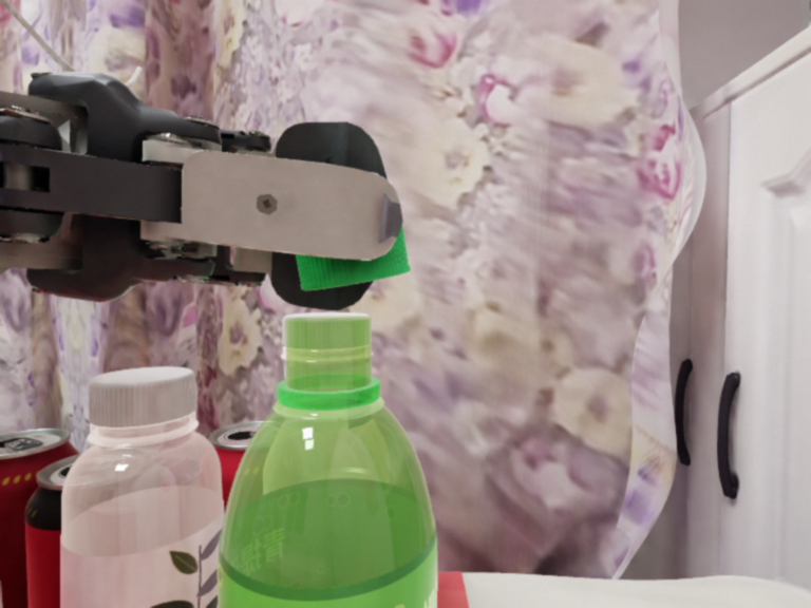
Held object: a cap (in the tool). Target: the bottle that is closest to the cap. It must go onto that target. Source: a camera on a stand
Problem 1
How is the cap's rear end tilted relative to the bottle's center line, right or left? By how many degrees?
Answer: left, 10.0°
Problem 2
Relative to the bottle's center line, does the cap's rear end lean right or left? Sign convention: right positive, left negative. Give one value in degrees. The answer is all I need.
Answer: -10.0
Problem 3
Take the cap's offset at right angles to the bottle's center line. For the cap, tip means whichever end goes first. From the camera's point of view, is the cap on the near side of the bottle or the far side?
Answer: The near side.
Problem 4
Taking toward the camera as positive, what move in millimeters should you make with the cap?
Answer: -6.4 mm
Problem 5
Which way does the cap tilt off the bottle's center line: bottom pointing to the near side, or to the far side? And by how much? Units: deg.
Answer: far side, 3.0°
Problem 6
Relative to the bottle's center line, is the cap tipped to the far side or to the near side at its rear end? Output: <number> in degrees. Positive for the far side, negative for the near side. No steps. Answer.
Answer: -3.0
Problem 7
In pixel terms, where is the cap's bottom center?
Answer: (356, 280)
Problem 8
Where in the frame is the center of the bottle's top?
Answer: (329, 382)
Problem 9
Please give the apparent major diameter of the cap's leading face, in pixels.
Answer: 111 px
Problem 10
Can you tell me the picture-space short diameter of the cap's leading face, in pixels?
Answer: 6 px
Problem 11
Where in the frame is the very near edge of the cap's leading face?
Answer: (359, 283)
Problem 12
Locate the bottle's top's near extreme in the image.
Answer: (328, 394)
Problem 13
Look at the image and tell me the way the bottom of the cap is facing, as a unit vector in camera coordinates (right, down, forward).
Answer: [0.17, 0.98, 0.12]
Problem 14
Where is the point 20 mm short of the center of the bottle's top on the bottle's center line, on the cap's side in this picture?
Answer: (329, 315)
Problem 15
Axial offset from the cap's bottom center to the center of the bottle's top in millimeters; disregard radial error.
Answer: 30.4 mm
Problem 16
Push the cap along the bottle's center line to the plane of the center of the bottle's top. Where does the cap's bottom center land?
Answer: (357, 385)
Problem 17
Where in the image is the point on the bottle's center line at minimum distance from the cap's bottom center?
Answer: (328, 280)
